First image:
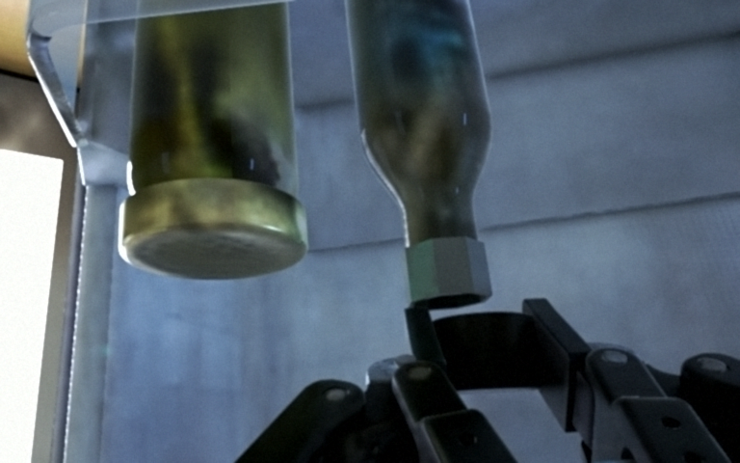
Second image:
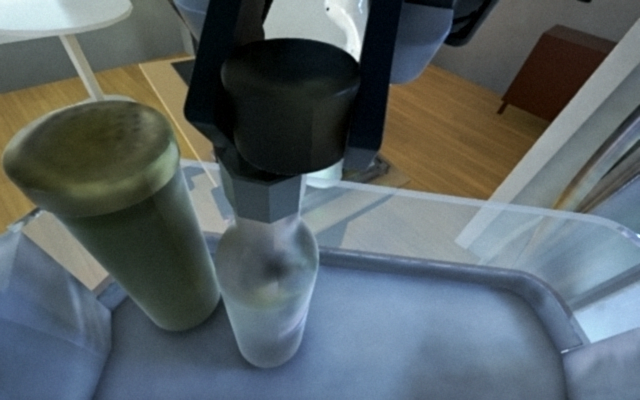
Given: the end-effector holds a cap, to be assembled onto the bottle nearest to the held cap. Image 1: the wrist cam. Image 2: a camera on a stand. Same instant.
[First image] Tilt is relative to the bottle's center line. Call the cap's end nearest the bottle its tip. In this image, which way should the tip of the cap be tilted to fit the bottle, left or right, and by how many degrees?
Left, 3 degrees

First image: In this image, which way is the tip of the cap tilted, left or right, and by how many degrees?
Right, 3 degrees

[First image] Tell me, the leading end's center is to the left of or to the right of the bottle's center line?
Right

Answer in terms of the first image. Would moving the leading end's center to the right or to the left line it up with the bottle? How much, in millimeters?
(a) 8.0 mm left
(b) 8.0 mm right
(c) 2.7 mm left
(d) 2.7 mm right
a

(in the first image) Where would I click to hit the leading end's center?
(480, 320)

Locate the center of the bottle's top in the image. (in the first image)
(449, 302)

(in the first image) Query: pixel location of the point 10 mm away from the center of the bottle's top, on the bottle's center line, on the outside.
(454, 336)

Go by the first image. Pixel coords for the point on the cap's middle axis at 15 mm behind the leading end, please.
(485, 373)

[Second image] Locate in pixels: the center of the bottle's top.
(265, 153)

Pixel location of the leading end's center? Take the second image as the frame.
(294, 137)

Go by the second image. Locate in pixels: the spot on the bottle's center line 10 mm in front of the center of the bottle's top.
(264, 123)

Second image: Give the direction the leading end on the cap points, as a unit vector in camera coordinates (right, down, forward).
[-0.06, 0.66, 0.75]

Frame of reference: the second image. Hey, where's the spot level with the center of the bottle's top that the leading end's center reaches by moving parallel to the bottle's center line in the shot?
(293, 155)

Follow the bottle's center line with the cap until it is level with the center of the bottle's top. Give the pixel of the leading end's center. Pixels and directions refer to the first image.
(476, 298)

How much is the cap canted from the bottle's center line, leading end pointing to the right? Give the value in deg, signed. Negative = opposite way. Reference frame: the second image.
3
